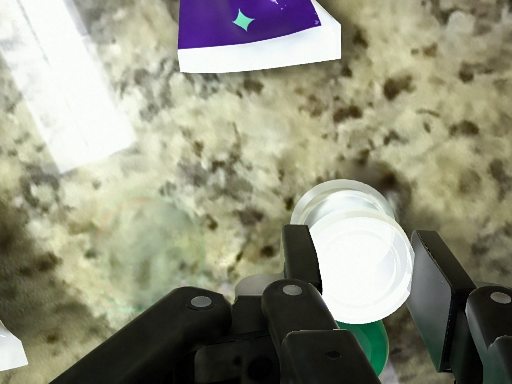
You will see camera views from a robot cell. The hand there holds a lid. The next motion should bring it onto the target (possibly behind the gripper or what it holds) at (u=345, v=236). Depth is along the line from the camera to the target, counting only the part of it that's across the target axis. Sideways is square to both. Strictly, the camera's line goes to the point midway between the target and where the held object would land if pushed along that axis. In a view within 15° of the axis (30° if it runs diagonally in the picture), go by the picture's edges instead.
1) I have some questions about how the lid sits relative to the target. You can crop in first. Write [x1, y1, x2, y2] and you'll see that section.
[230, 154, 460, 384]
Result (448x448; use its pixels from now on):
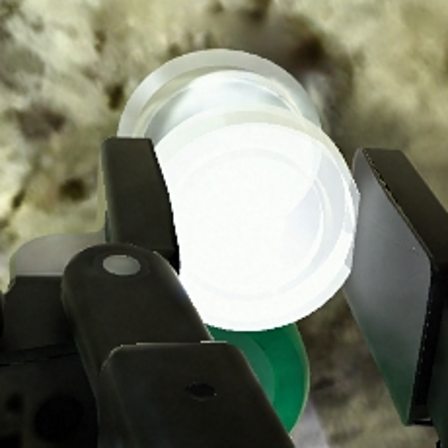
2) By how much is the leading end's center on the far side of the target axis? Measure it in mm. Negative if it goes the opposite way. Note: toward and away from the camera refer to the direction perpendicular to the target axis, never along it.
4
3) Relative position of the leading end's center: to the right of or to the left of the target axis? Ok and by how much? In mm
0 mm
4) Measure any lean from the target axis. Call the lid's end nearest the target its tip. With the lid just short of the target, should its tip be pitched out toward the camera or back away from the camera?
Back away from the camera
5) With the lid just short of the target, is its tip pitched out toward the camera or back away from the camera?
Out toward the camera
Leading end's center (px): (243, 208)
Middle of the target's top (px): (224, 159)
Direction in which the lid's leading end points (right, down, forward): [0.01, -0.28, 0.96]
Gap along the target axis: 11 mm
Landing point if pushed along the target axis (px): (234, 185)
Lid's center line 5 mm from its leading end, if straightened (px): (247, 220)
